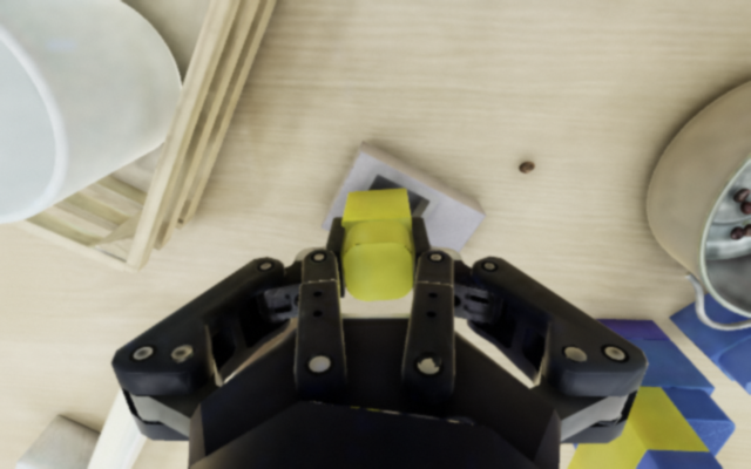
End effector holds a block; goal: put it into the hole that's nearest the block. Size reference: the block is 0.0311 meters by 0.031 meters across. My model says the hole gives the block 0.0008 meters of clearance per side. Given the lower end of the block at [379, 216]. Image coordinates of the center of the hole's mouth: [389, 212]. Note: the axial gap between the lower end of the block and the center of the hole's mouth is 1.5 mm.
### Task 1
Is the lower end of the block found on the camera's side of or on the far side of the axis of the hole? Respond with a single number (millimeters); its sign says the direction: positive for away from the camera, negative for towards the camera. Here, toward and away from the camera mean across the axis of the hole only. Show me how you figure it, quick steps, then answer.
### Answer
Leading end at [379, 216], hole at [389, 212]
Gap along the axis ≈ 1.5 mm
Pushed straight in, it lands at [379, 215]
Its miss has a component of 3.2 px away from the camera
Scale that way ≈ 1.65 px/mm
Offset = 3.2 / 1.65 = 1.9 mm
Answer: +1.9

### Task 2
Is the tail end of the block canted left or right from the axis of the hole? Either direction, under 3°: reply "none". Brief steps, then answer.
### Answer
Leading end at [379, 216]
50 mm back along its center line: [378, 263]
If it were straight, that would be at [378, 266]
The difference has a component of 0.1 px right
At about 2.32 px/mm, that's 0.1 / 2.32 = 0.0 mm
Its tail end leans asin(0.0 / 50) = 0° that way
Answer: none

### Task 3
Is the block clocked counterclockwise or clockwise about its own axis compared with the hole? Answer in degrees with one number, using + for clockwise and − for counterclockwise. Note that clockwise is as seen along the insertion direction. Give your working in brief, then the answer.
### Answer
Across its leading end, its midline runs from [351, 218] to [407, 214]
Matched to the hole, that would run from [354, 204] to [404, 228]
So it's rolled about 32° counterclockwise
Answer: -32

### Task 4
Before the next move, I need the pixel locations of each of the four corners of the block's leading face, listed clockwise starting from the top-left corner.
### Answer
[348, 192], [406, 187], [408, 240], [354, 243]

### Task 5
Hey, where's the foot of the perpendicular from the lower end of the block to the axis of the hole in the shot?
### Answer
[389, 213]
